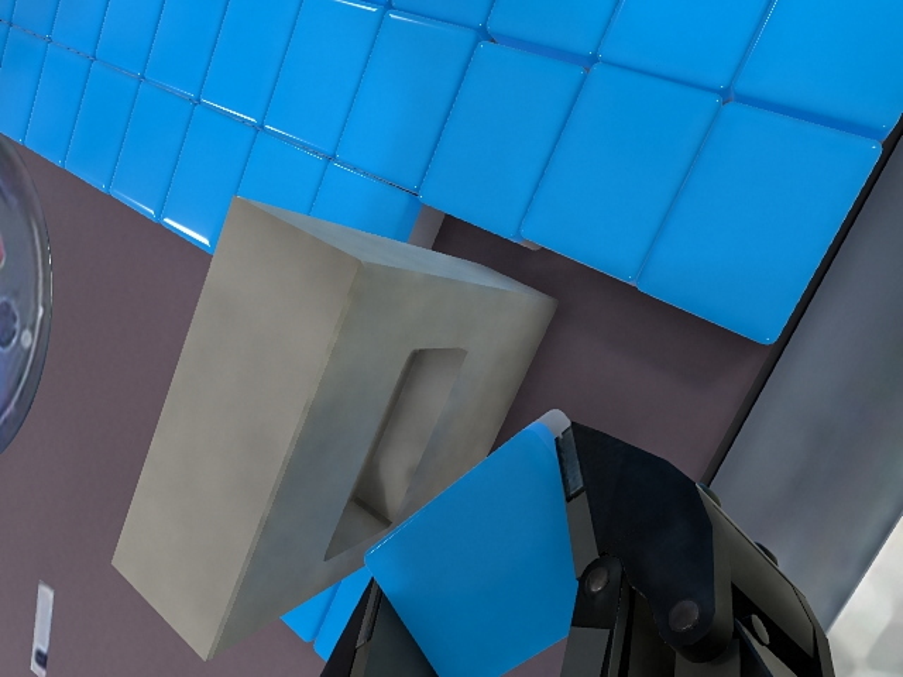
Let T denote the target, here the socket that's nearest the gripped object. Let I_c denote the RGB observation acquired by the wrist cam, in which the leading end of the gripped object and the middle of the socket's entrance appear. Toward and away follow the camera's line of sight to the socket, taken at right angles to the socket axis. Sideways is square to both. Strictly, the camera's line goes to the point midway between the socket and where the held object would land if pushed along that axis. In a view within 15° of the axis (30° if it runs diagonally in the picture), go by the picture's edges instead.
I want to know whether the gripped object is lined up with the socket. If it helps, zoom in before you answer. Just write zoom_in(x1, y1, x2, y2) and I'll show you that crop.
zoom_in(260, 250, 670, 660)
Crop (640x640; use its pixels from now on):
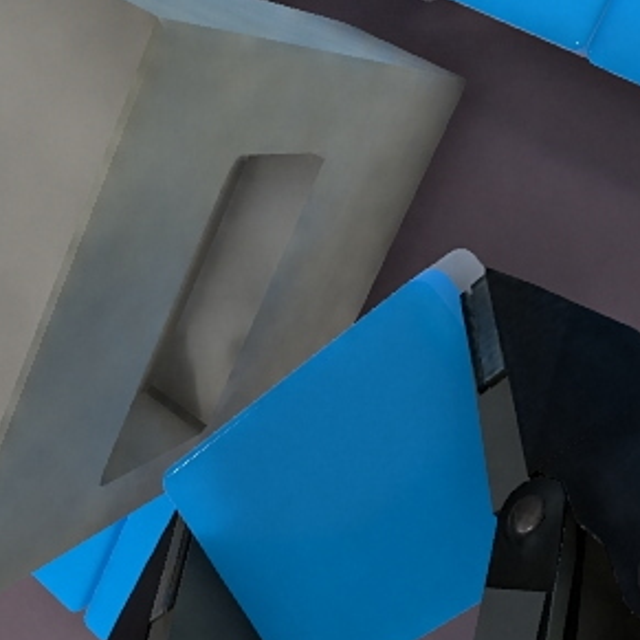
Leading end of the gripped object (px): [313, 357]
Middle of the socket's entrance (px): [217, 311]
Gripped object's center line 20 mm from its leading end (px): [397, 473]
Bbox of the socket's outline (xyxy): [94, 152, 327, 490]
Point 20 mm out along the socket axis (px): [326, 384]
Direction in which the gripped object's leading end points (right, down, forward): [-0.60, -0.78, 0.21]
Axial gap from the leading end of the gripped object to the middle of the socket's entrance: 15 mm
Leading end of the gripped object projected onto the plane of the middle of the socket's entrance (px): [233, 305]
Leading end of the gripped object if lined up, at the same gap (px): [299, 366]
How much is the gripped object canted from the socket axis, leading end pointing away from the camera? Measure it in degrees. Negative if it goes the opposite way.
-15
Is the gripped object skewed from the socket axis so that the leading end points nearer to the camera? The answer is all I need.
Yes
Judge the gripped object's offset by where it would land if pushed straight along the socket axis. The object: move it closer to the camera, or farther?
Closer
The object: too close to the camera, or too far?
Too far
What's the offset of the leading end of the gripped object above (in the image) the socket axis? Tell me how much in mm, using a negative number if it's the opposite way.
2
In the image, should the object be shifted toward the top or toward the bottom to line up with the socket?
Toward the bottom
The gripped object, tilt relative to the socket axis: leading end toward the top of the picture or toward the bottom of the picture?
Up
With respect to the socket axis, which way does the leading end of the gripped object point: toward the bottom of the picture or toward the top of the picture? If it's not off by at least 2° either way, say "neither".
Up
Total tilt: 25°
